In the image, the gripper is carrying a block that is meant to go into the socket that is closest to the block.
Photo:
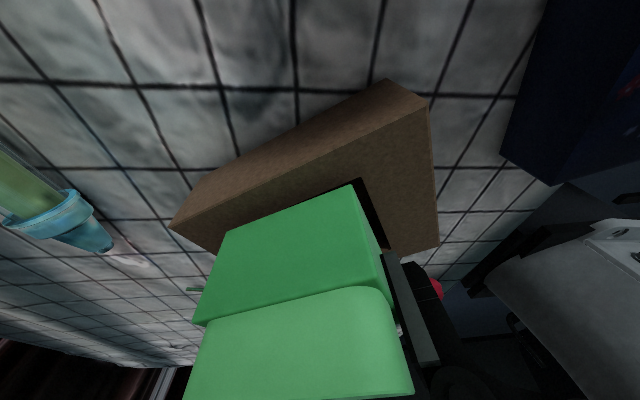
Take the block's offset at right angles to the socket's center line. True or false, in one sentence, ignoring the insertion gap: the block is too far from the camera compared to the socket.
False, it is not too far from the camera.

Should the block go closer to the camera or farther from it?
Farther

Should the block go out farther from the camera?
Yes

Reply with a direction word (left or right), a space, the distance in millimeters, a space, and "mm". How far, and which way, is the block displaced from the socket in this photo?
left 6 mm

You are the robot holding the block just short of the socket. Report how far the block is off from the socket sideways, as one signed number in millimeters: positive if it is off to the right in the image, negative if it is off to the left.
-6 mm
